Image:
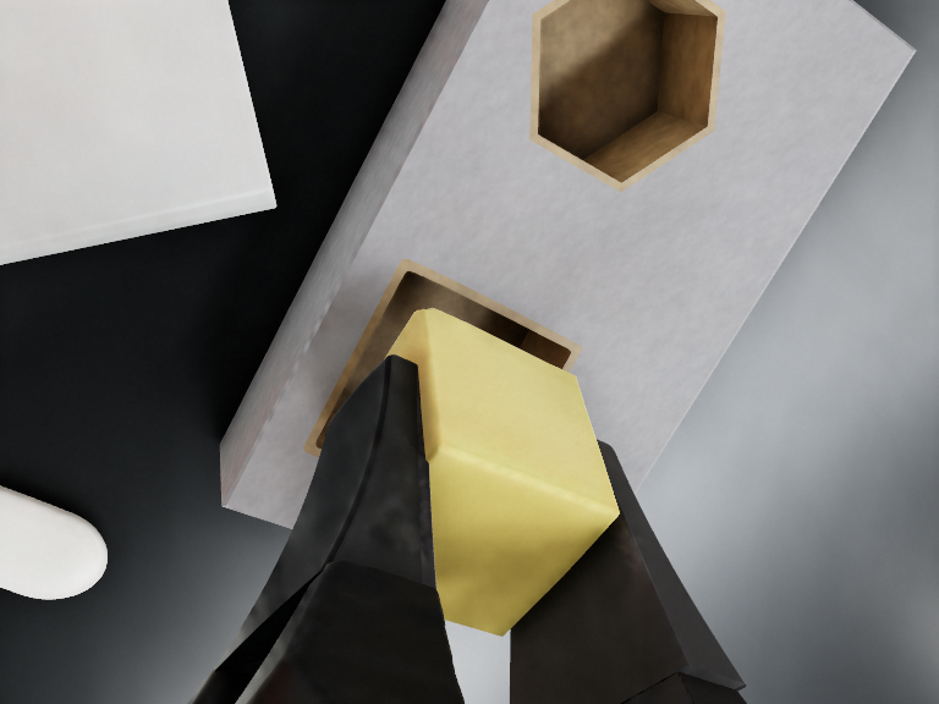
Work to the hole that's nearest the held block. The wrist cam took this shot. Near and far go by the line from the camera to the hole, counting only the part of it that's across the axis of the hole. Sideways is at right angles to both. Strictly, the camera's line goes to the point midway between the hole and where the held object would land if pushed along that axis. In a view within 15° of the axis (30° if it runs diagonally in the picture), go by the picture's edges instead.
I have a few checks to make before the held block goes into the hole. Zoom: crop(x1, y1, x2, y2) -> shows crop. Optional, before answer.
crop(220, 130, 770, 680)
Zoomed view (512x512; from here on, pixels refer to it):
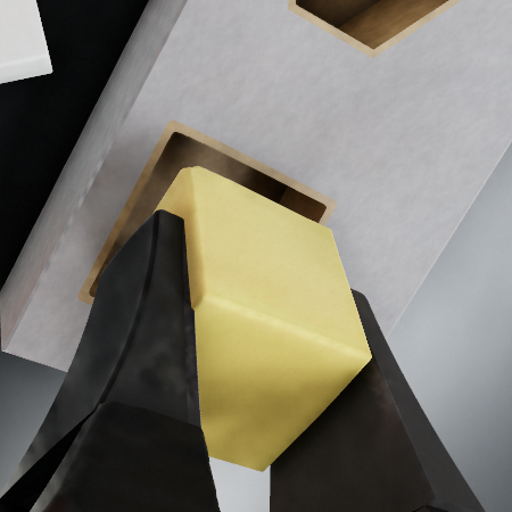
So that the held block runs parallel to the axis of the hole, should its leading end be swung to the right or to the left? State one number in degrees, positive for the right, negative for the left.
-13
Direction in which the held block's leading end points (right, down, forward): [-0.12, -0.59, 0.80]
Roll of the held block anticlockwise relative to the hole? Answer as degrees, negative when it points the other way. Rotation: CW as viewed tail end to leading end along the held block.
0
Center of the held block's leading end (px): (216, 257)
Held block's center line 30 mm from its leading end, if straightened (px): (259, 331)
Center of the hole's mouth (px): (209, 250)
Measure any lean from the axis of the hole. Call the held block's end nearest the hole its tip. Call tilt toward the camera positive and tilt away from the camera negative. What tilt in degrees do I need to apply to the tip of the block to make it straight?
-10°
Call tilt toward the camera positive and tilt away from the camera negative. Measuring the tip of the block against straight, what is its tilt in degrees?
+10°
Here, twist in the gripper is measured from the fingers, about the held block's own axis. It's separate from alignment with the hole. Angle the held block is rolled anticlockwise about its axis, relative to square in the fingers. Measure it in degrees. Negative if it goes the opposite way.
1
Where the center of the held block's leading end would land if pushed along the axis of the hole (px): (210, 245)
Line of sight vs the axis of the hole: 28°
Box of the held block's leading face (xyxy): [99, 159, 335, 339]
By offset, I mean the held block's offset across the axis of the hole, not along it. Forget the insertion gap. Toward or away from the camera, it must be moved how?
Away from the camera
